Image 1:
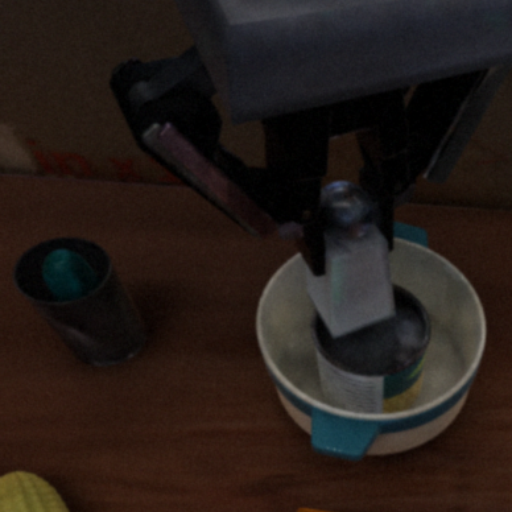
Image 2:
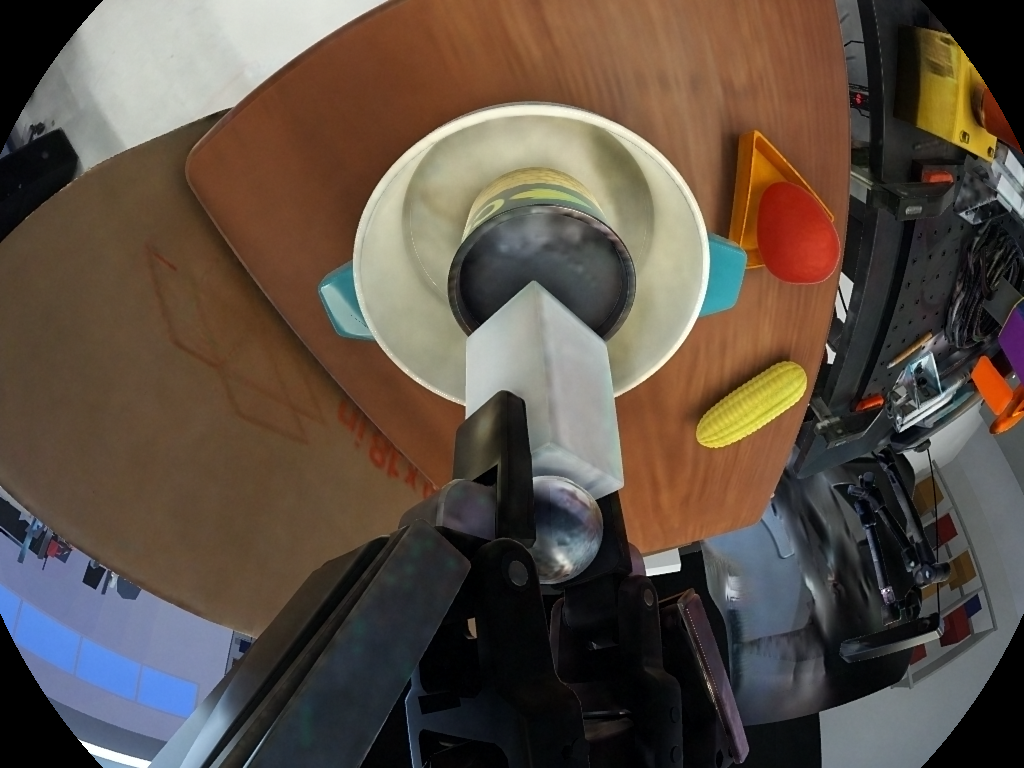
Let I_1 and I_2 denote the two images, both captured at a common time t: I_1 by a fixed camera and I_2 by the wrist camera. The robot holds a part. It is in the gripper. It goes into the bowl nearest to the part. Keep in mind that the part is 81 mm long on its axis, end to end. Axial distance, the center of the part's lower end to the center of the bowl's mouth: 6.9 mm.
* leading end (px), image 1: [351, 305]
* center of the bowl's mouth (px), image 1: [375, 318]
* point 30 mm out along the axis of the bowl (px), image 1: [375, 283]
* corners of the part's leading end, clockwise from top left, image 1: [306, 294], [368, 273], [396, 316], [333, 340]
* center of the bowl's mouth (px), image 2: [533, 297]
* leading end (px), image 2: [537, 339]
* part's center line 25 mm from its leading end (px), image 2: [540, 393]
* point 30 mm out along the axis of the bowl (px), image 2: [537, 355]
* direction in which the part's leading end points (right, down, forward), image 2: [0.01, -0.72, 0.69]
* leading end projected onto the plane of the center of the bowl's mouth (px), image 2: [536, 327]
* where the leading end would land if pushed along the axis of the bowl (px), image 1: [352, 313]

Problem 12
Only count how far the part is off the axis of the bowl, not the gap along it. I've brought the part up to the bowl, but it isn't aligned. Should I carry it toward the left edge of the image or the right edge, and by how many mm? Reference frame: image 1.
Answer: The right edge, 12.5 mm

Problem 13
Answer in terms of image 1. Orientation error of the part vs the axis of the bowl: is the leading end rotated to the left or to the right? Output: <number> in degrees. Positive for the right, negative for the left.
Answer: 1

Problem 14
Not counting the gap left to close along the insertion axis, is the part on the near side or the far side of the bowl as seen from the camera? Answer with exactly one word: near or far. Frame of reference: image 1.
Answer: far

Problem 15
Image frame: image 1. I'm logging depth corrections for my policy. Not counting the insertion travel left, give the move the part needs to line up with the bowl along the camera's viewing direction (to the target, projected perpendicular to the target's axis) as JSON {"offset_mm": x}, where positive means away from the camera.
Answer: {"offset_mm": -3.6}
